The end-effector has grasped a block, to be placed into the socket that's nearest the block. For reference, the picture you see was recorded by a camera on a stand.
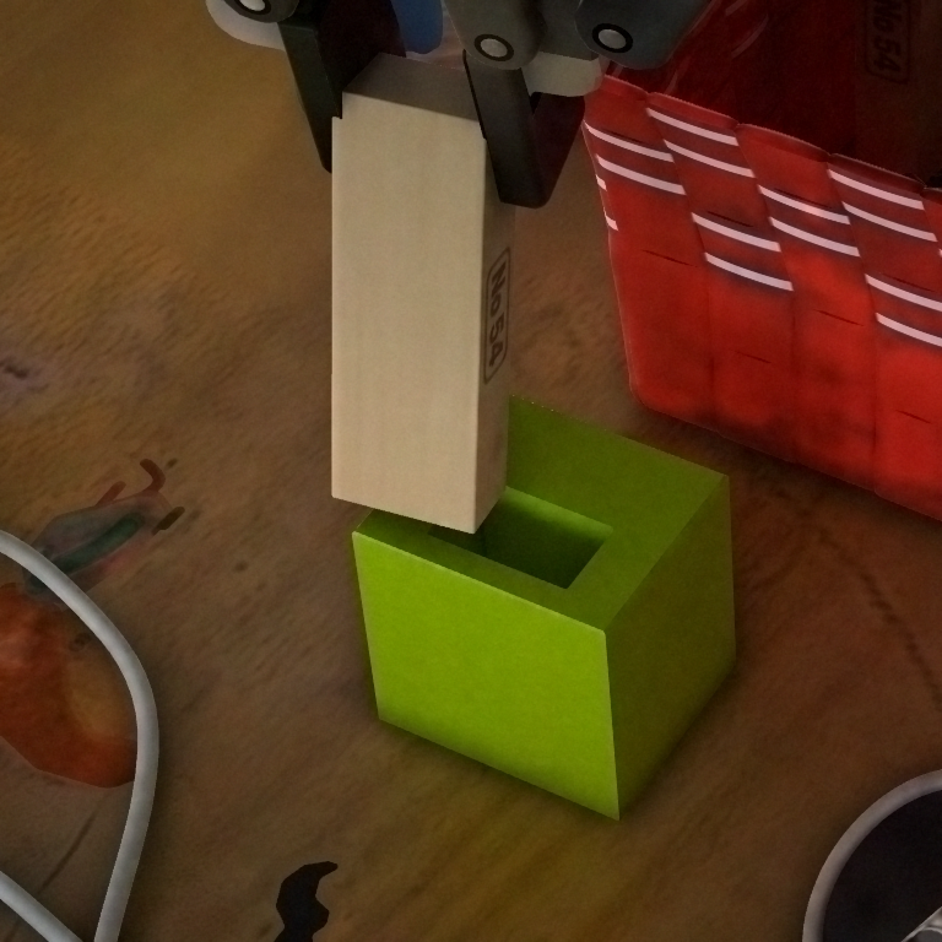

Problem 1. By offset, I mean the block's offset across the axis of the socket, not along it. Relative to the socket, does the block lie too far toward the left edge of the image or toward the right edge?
It lies too far toward the left edge.
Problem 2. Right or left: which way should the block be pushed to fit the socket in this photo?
It should be pushed to the right.
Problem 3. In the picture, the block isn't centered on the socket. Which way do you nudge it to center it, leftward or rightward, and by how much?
Rightward, 15.5 mm
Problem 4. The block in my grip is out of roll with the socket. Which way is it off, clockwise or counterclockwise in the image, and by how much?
Counterclockwise, by 10°.
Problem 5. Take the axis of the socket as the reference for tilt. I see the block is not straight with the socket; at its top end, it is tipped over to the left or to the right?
It is tipped to the right.
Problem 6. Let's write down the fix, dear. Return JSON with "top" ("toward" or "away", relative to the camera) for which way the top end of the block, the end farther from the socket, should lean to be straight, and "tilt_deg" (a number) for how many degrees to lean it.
{"top": "toward", "tilt_deg": 9}
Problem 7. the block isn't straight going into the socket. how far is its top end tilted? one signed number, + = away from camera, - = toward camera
+9°
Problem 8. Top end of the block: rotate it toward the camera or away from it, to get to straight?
Toward
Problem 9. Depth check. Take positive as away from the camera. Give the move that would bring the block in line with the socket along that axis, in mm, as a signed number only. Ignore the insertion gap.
-5.1
